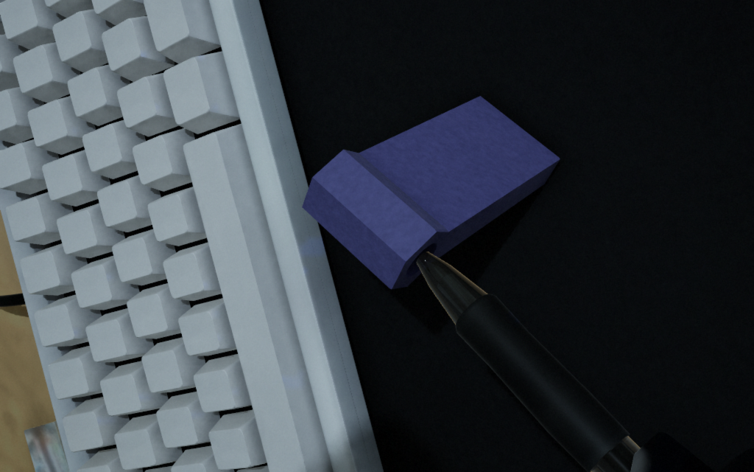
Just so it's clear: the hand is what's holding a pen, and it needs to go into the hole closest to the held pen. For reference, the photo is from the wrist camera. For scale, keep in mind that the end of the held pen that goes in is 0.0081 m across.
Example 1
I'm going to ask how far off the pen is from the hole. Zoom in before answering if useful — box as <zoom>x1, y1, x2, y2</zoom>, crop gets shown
<zoom>350, 180, 520, 350</zoom>
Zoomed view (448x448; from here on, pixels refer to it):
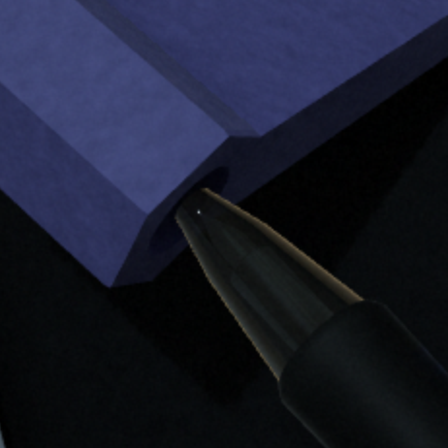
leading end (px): [192, 204]
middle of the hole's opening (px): [188, 211]
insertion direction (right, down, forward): [-0.71, -0.64, 0.31]
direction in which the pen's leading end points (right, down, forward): [-0.61, -0.65, 0.45]
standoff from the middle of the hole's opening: 1 mm
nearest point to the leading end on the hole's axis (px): [197, 219]
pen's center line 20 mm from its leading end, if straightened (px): [371, 365]
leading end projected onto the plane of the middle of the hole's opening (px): [183, 196]

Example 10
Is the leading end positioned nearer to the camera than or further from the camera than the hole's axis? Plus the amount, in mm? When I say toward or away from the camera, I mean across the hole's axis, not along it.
nearer, 5 mm

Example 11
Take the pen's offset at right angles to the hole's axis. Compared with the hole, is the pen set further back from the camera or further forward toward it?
Further forward

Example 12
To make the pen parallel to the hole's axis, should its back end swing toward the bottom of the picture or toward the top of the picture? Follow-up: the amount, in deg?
up, 4°

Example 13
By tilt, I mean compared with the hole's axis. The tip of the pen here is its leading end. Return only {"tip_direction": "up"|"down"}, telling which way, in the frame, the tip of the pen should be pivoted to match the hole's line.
{"tip_direction": "down"}

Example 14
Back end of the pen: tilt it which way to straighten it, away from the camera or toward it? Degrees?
Away from the camera, 9°

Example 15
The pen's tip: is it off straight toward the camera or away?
Away, by 9°.
